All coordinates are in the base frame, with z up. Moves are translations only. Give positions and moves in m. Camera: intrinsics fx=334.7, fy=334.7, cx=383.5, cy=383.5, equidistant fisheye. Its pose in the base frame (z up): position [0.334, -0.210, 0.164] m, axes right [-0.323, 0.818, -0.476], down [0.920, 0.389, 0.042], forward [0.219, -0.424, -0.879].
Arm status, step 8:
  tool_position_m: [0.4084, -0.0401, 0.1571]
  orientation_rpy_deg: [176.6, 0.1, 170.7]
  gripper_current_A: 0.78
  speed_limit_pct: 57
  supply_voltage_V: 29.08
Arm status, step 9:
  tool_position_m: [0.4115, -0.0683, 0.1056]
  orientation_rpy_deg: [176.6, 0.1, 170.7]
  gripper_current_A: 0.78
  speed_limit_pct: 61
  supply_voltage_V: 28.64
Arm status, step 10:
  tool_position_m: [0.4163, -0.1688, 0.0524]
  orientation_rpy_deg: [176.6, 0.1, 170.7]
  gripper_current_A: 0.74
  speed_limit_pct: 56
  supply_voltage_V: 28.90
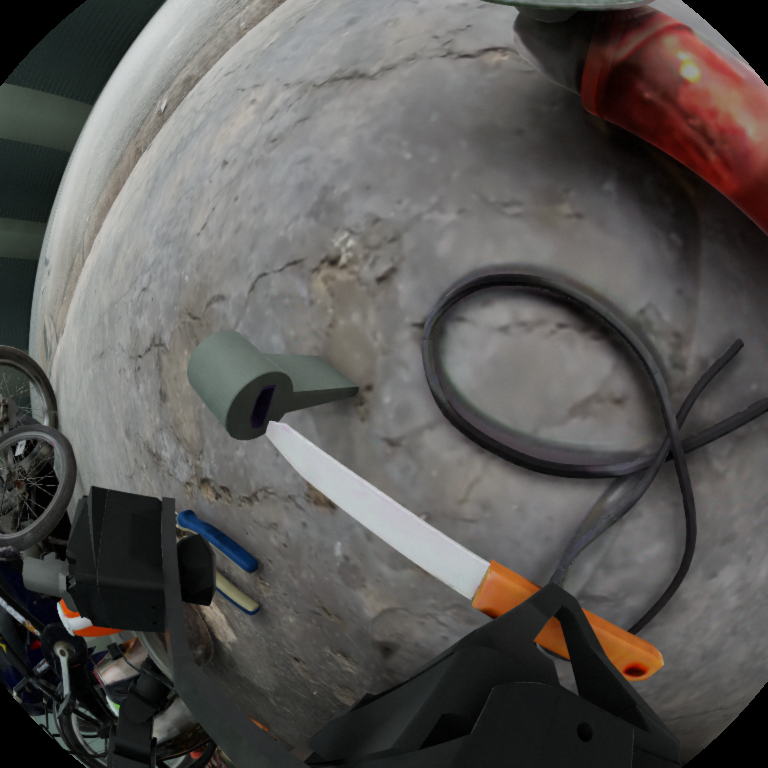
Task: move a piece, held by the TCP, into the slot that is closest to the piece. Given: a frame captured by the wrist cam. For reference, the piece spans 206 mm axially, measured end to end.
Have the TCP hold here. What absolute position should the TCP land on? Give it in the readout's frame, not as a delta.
[0.4163, -0.1688, 0.0524]

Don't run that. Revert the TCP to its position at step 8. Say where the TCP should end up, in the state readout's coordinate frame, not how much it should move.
[0.4084, -0.0401, 0.1571]

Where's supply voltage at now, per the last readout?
28.90 V
